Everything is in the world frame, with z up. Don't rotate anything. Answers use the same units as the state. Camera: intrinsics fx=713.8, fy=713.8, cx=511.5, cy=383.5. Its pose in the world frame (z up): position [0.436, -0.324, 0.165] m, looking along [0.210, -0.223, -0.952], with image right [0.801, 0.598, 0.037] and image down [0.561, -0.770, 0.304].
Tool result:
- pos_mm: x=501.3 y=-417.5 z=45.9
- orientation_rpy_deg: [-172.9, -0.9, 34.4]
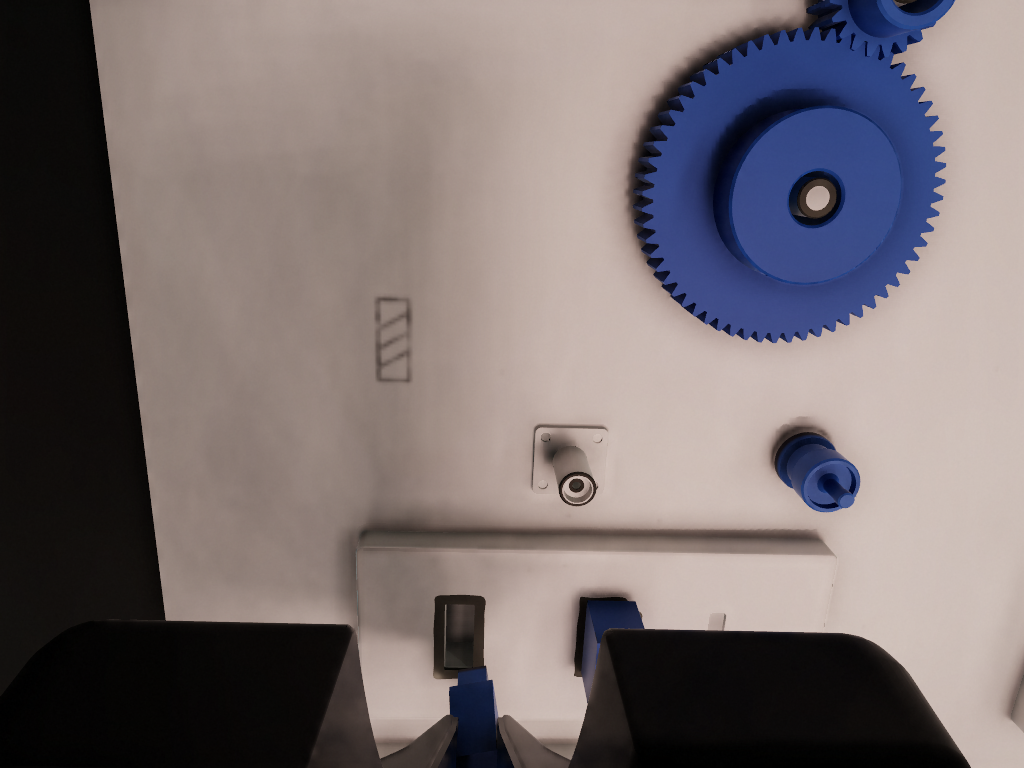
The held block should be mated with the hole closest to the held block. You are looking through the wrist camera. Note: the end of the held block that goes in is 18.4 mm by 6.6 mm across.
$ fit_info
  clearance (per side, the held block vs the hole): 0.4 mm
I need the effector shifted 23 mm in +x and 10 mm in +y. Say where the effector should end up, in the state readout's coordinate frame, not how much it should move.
x=524.3 y=-407.5 z=45.9
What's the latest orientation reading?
[-172.9, -0.9, 34.4]
